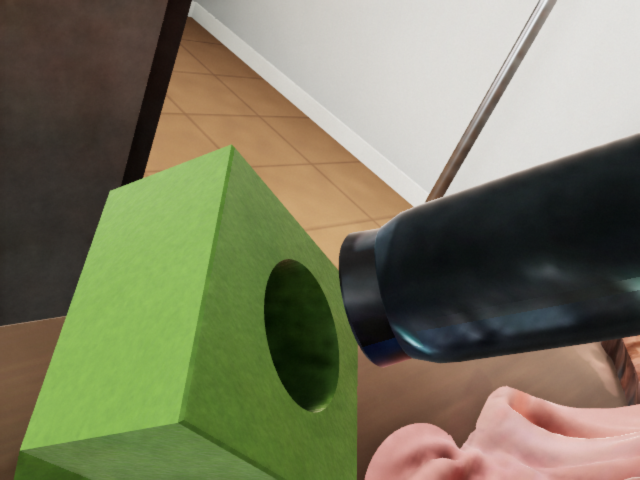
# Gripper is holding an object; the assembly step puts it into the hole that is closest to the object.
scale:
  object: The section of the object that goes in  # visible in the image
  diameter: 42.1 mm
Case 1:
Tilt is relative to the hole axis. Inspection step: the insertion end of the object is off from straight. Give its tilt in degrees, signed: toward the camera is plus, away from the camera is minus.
2°
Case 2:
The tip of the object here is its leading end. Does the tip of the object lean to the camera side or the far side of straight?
It leans to the camera side, by 2°.
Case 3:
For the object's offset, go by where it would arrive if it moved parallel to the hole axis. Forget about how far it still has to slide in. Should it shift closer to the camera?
Yes
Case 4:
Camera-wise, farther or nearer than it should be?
Farther
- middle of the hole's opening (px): (305, 333)
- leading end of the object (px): (366, 299)
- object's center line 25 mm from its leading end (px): (456, 278)
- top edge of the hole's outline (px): (288, 258)
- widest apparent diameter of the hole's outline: 156 px
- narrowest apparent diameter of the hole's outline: 69 px
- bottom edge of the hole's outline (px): (322, 410)
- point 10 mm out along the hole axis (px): (337, 326)
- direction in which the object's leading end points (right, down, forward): [-0.90, 0.26, 0.36]
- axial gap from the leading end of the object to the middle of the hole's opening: 20 mm
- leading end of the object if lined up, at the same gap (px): (369, 319)
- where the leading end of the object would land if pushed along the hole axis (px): (302, 314)
